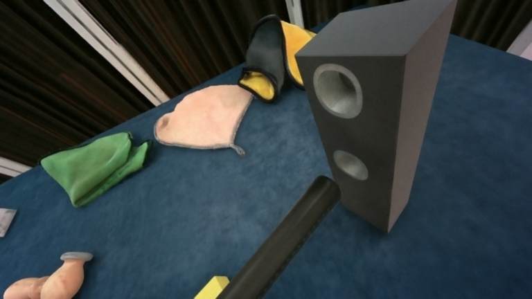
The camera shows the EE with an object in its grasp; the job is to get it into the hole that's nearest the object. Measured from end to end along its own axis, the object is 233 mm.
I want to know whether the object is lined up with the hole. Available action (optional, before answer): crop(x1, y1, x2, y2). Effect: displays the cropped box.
crop(220, 119, 400, 299)
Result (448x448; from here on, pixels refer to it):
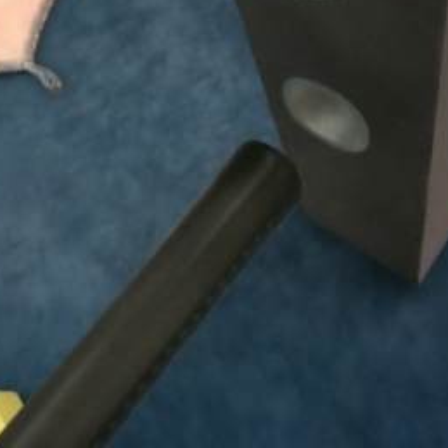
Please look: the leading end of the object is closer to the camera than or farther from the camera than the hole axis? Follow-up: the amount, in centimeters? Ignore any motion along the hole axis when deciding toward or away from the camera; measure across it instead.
farther, 0.08 cm
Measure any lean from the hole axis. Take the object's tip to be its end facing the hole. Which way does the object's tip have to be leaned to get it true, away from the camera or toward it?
Toward
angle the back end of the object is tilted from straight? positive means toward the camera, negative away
+3°
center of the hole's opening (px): [323, 116]
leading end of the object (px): [275, 165]
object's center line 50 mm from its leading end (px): [152, 318]
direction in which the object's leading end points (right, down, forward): [0.68, -0.67, 0.28]
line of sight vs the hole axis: 64 degrees
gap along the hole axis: 1.94 cm
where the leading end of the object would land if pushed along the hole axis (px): [317, 113]
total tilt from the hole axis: 3 degrees
